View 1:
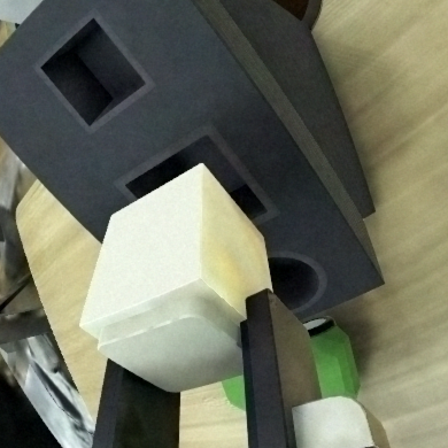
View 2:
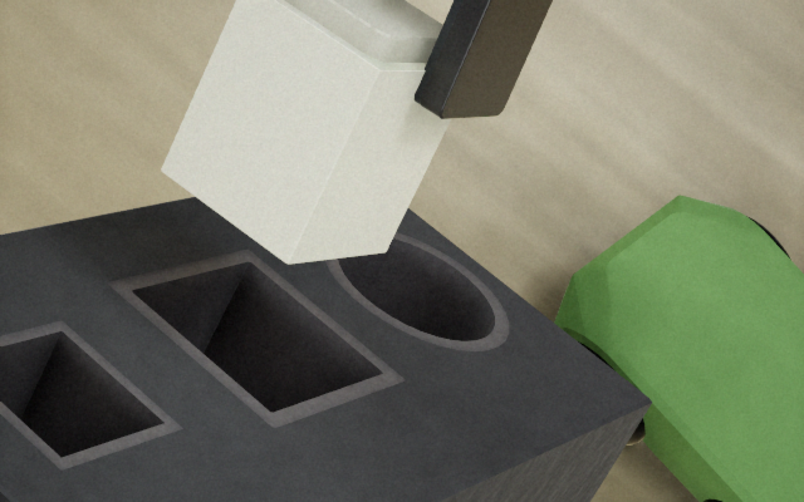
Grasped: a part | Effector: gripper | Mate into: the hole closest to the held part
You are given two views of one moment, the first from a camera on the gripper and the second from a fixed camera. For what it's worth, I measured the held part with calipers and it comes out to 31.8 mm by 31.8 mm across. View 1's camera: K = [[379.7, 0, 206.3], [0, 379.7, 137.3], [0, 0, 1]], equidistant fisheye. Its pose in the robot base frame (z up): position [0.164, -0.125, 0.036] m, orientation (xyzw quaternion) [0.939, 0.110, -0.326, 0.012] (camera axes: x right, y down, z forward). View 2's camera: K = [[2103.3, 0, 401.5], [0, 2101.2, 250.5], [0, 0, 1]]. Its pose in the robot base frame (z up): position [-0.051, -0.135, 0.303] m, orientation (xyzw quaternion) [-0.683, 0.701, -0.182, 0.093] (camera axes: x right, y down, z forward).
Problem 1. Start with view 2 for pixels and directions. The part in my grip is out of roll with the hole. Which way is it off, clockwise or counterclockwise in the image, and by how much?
Clockwise, by 2°.
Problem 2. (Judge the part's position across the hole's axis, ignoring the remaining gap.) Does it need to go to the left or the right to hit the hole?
right
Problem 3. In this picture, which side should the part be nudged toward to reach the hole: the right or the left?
It should be nudged toward the right.
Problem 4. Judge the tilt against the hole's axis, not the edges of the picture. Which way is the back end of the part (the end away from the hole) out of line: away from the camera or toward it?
Away from the camera
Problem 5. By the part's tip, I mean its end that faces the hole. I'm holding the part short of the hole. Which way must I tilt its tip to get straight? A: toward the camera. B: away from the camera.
B
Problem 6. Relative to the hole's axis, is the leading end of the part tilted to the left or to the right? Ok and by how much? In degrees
Right, 2°
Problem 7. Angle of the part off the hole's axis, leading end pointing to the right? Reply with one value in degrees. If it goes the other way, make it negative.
2
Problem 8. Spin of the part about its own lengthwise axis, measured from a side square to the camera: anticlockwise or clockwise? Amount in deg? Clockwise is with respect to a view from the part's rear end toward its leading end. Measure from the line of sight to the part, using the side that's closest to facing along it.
Clockwise, 30°
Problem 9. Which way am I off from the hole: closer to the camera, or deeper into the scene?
Closer to the camera.
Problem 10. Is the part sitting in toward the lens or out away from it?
in
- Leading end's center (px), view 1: [188, 227]
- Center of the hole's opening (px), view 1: [196, 199]
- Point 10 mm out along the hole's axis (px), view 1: [192, 216]
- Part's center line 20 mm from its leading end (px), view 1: [185, 280]
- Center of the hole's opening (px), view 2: [260, 332]
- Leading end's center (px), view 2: [274, 212]
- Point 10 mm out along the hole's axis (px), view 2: [282, 290]
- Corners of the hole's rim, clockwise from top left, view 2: [130, 290], [249, 261], [384, 373], [271, 412]
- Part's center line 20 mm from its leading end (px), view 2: [319, 117]
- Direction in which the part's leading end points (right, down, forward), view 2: [-0.42, 0.85, 0.33]
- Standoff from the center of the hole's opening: 24.7 mm
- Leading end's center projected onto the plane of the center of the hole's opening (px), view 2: [220, 320]
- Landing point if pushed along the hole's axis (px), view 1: [198, 180]
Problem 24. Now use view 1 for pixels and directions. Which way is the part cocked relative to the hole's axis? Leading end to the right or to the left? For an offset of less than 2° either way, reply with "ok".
Left
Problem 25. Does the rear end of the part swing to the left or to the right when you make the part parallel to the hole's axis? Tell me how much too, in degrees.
Left, 6°
